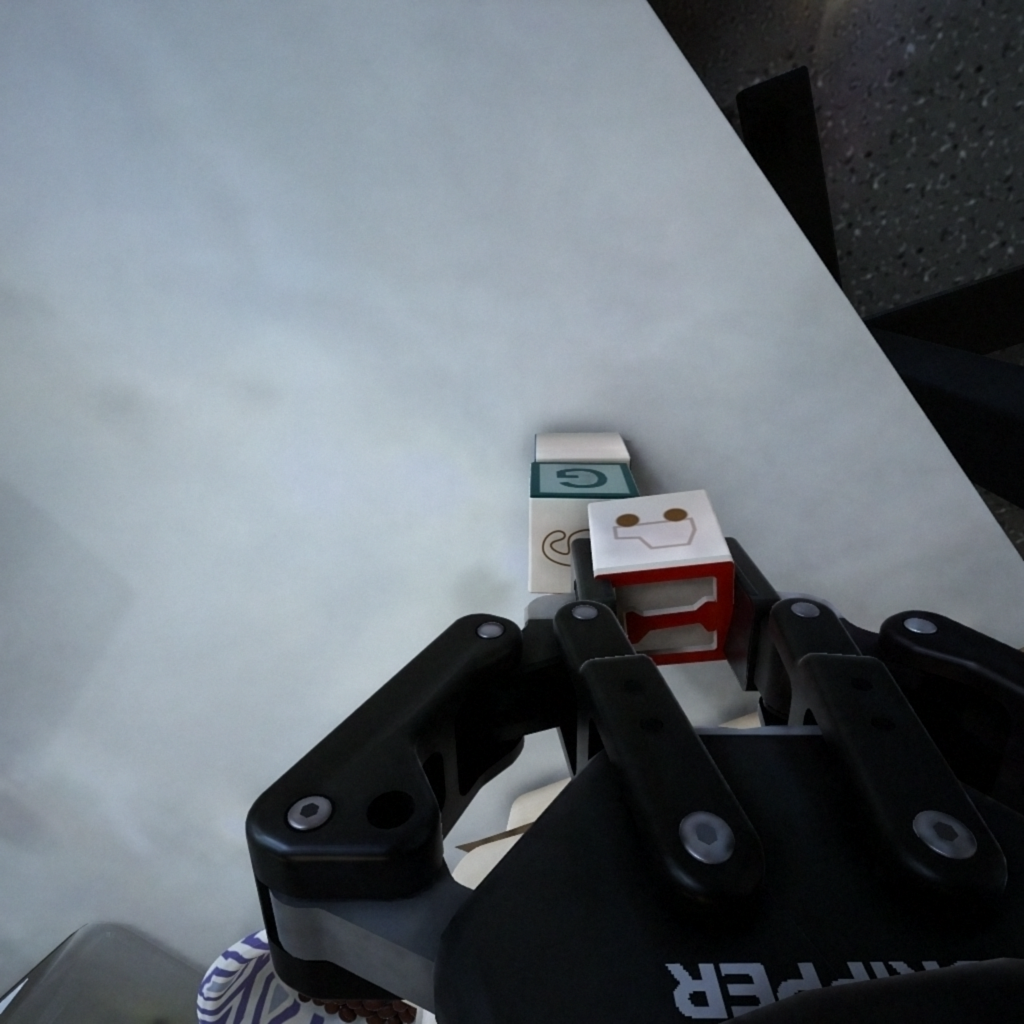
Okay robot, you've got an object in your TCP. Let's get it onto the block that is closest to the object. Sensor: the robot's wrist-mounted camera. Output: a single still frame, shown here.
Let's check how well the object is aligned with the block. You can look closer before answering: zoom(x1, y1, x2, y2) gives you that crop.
zoom(520, 320, 930, 730)
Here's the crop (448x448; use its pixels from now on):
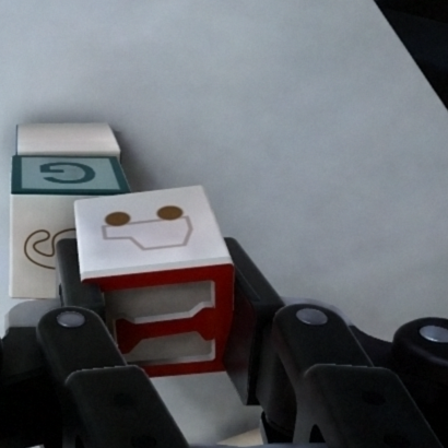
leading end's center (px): (141, 242)
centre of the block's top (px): (69, 248)
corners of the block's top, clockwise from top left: (9, 192), (134, 193), (125, 302), (8, 300)
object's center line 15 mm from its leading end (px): (150, 281)
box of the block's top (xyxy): [8, 192, 134, 302]
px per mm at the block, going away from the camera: 3.6
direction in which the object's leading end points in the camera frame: [0.05, -0.55, 0.83]
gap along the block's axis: 3.6 mm
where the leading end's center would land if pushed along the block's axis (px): (139, 236)
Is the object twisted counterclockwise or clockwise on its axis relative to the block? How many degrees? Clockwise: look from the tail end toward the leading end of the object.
9 degrees counterclockwise
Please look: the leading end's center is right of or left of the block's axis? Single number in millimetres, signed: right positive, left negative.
17.5
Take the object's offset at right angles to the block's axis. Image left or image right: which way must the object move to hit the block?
Image left
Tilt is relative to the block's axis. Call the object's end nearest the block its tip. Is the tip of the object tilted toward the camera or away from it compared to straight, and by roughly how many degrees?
Toward the camera, 10°
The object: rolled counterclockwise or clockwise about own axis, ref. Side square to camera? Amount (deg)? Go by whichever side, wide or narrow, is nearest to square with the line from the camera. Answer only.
6 degrees clockwise
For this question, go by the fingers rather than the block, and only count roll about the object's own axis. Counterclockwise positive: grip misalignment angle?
+9°
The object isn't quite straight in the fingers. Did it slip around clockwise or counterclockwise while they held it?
It slipped around counterclockwise, 9 degrees.
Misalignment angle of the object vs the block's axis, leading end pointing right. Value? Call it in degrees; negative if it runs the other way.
4
